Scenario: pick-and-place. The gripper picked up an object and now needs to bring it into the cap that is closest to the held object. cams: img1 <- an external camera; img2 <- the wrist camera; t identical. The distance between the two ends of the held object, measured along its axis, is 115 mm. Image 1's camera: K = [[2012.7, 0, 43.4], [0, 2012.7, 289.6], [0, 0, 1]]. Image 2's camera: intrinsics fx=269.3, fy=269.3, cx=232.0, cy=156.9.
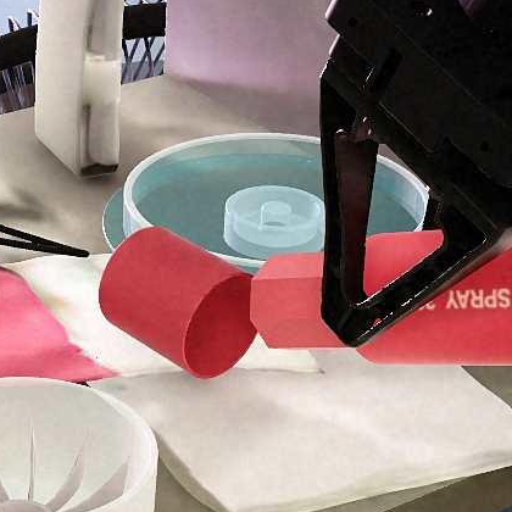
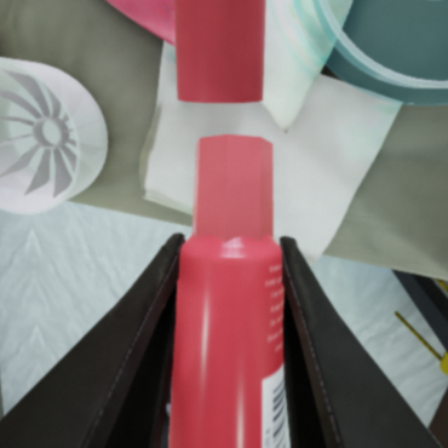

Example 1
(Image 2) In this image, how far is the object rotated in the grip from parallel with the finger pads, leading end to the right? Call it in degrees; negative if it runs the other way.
0
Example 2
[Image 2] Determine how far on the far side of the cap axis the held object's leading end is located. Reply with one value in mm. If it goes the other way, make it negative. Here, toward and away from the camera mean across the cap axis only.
-13.4
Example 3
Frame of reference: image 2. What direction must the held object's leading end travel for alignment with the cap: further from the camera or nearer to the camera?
Further
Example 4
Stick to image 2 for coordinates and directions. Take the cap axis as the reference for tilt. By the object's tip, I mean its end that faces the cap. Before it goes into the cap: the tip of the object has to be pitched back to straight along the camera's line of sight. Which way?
Toward the lens
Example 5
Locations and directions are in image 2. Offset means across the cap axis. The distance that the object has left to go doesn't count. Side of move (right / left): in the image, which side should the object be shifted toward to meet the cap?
Left
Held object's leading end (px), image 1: (283, 302)
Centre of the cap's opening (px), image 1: (224, 326)
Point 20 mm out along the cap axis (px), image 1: (274, 355)
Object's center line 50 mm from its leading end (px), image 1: (421, 298)
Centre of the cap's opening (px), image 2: (220, 99)
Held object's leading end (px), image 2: (233, 143)
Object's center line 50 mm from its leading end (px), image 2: (230, 288)
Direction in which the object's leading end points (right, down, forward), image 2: [0.02, -0.99, 0.17]
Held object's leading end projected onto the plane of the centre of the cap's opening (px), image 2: (234, 102)
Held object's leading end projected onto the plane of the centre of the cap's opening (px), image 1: (245, 281)
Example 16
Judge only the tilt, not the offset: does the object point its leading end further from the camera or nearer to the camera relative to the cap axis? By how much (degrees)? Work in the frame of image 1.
Further, 14°
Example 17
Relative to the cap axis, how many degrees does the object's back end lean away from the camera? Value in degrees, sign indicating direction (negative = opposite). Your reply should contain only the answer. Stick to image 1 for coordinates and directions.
-14
